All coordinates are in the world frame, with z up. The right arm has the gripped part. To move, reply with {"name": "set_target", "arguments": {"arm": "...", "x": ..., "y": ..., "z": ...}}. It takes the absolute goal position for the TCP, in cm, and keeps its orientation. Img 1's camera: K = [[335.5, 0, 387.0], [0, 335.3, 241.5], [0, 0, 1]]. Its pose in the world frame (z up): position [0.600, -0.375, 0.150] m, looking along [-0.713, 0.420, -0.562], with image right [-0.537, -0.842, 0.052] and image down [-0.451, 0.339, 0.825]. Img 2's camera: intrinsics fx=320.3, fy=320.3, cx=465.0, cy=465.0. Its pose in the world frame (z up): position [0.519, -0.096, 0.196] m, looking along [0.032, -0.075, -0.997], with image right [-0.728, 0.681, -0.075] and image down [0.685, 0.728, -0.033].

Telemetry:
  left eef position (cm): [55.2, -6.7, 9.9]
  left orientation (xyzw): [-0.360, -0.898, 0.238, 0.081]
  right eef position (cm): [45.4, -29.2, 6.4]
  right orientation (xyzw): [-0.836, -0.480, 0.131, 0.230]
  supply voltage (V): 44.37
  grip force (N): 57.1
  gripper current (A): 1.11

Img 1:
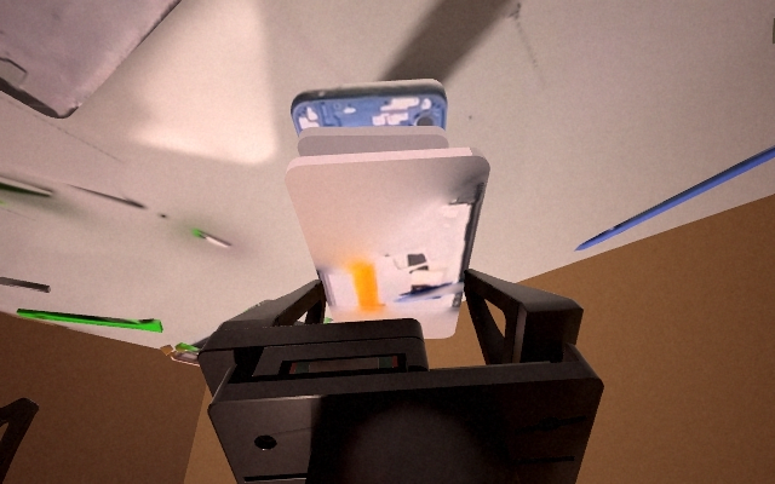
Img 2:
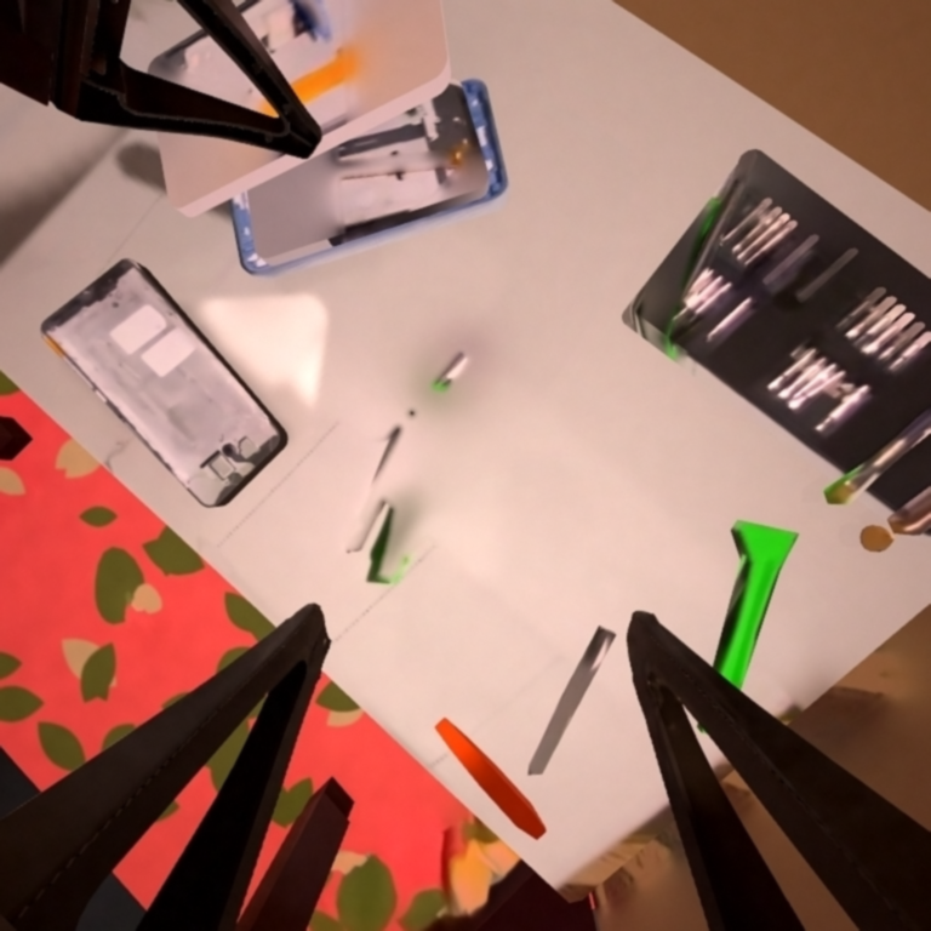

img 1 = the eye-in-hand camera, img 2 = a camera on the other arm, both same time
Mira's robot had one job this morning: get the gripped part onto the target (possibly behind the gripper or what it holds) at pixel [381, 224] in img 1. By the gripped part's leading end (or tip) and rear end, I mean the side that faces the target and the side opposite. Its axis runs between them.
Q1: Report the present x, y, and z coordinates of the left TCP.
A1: [55.2, -6.7, 9.9]

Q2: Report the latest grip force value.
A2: 57.1 N
